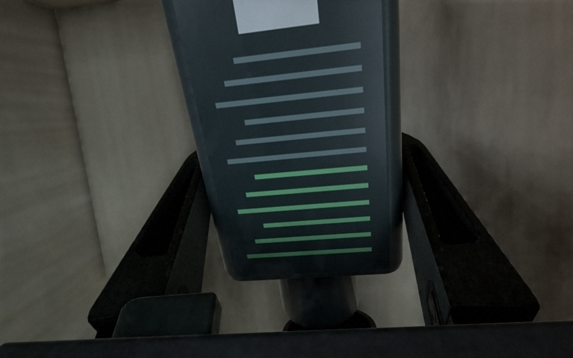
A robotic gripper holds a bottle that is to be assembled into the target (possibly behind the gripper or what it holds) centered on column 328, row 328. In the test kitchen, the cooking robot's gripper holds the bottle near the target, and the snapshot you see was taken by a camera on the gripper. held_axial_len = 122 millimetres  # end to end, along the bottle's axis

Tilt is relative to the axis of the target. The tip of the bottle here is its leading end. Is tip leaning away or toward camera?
away
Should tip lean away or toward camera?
toward
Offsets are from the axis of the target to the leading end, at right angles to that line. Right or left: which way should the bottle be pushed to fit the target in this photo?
It should be pushed to the right.
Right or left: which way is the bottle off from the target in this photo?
It's off to the left.
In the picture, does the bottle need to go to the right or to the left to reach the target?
It needs to go to the right.
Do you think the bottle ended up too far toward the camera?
No
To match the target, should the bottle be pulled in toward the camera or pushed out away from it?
Pulled in
